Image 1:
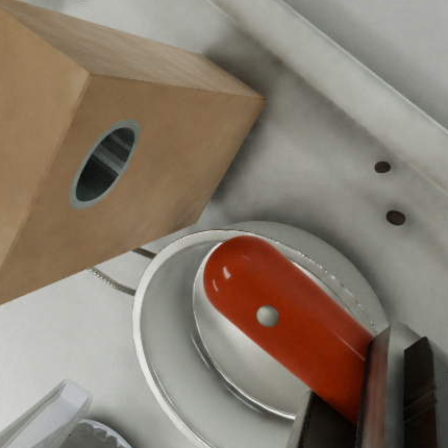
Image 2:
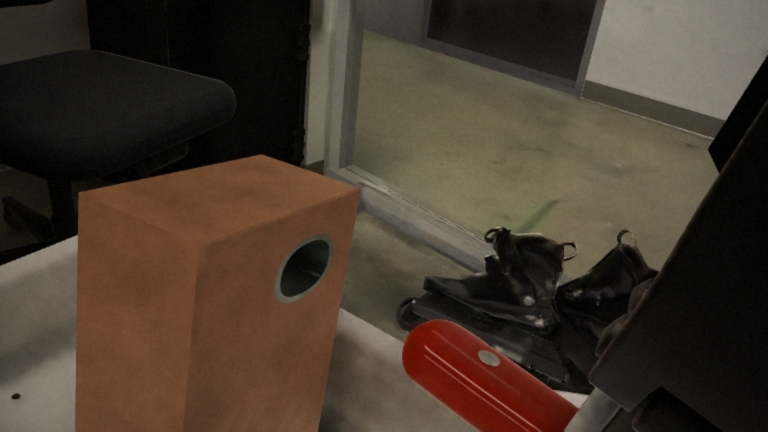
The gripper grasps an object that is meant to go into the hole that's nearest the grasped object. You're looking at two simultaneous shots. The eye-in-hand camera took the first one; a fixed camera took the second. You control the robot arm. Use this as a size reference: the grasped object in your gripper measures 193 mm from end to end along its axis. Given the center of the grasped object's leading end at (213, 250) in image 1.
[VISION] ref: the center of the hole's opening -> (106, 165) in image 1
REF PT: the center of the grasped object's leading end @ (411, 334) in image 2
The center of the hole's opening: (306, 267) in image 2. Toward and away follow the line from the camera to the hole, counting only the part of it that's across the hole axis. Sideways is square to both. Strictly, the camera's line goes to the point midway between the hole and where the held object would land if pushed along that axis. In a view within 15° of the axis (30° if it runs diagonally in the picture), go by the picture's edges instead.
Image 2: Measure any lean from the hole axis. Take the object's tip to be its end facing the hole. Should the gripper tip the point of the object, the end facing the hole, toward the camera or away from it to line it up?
Toward the camera
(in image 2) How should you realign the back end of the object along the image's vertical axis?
Tilt it up
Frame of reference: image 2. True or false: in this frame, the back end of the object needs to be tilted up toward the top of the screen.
True
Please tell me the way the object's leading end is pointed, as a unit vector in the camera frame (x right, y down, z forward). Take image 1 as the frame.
[-0.76, -0.65, 0.02]
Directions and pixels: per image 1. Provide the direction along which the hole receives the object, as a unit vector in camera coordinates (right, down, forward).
[-0.81, -0.56, 0.20]
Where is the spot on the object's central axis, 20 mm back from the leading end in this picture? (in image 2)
(491, 391)
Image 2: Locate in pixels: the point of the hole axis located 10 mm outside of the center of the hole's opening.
(342, 283)
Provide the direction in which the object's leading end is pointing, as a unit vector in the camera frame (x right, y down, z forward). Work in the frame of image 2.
[-0.75, -0.47, 0.46]
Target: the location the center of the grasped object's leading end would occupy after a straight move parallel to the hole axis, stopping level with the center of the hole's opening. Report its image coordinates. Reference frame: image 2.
(298, 284)
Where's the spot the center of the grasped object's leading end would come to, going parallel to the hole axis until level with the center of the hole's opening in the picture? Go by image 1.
(112, 172)
